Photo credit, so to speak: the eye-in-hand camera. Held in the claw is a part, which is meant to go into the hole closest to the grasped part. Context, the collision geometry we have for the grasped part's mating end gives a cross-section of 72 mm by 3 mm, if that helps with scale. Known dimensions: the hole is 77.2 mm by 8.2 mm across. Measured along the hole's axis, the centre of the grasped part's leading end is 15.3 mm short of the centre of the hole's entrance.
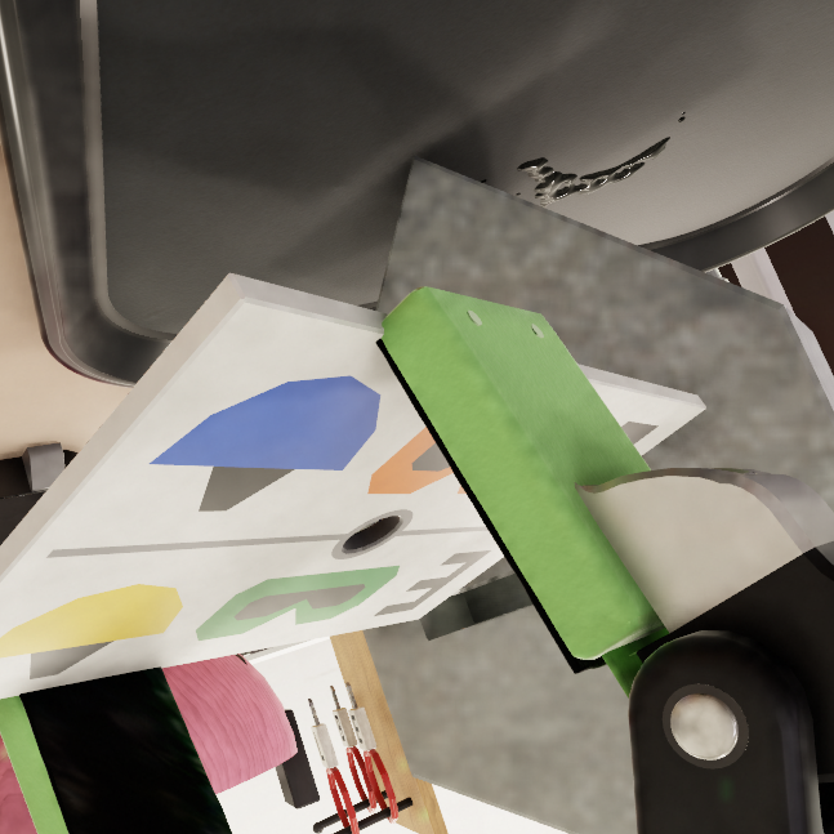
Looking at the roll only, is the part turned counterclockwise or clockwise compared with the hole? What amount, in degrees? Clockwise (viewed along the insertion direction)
Counterclockwise, 13.3°

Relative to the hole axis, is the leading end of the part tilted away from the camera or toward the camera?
Toward

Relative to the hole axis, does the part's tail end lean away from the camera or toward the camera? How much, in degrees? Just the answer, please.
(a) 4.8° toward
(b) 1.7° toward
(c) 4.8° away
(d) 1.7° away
c

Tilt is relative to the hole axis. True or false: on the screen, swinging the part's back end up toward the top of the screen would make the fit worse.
True
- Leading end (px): [544, 518]
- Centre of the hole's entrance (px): [575, 568]
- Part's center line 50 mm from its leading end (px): [388, 525]
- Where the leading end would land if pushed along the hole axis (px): [571, 513]
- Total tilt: 5.9°
